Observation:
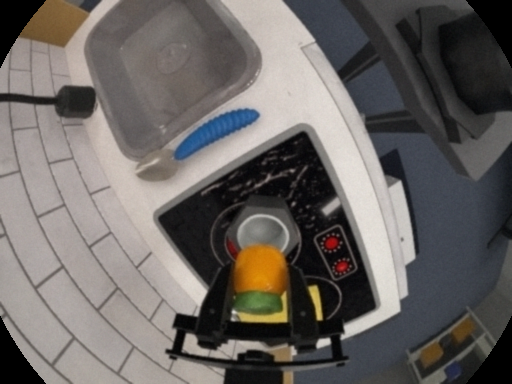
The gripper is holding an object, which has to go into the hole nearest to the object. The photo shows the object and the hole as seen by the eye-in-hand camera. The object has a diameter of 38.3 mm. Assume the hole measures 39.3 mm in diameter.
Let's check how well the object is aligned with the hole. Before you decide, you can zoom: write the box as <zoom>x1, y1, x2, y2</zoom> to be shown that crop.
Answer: <zoom>190, 220, 350, 380</zoom>
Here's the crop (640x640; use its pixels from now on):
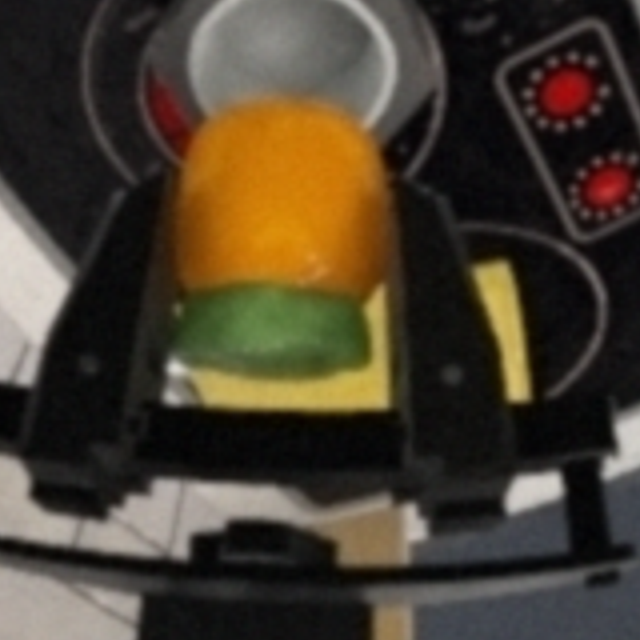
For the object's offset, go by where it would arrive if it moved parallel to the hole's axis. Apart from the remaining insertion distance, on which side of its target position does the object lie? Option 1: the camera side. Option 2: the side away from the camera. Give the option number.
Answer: 2
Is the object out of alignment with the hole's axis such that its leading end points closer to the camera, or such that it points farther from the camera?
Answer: Closer
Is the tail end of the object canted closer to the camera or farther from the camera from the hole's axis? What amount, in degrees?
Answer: Farther, 30°
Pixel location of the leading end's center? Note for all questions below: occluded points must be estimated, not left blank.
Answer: (287, 129)
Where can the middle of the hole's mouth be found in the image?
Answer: (291, 72)
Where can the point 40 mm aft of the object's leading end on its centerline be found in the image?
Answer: (274, 333)
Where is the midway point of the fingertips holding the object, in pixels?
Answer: (281, 213)
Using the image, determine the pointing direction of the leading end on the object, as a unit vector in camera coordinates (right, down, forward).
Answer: [0.07, -0.71, 0.70]
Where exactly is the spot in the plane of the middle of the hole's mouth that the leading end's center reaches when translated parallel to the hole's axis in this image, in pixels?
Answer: (292, 84)
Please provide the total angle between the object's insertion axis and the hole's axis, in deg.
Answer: 30°
